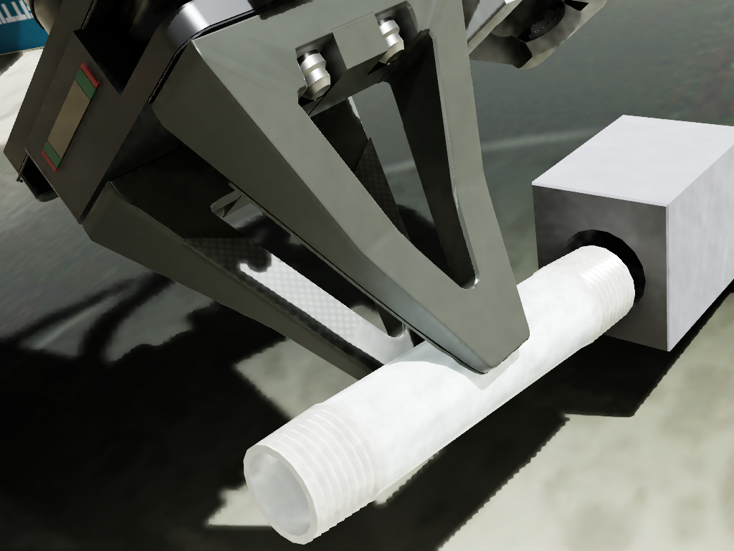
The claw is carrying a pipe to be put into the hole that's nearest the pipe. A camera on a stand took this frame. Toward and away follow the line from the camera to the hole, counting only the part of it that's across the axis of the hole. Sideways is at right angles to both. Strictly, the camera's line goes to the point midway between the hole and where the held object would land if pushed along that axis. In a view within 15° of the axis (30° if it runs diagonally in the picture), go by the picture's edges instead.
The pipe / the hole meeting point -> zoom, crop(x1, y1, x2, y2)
crop(344, 90, 734, 480)
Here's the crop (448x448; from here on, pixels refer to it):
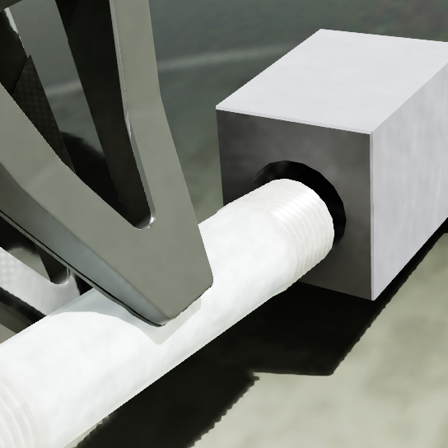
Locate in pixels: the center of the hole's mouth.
(296, 209)
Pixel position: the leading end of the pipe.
(292, 222)
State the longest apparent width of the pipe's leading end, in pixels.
94
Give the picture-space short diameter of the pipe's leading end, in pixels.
72
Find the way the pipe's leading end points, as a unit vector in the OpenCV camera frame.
[0.70, -0.36, 0.62]
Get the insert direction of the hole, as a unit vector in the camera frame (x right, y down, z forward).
[0.63, -0.45, 0.63]
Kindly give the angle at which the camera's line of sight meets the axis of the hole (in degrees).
40
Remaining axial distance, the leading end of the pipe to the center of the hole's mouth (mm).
2.8 mm
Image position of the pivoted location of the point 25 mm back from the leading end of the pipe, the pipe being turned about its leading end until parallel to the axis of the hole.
(228, 282)
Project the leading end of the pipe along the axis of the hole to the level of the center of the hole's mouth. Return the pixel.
(299, 216)
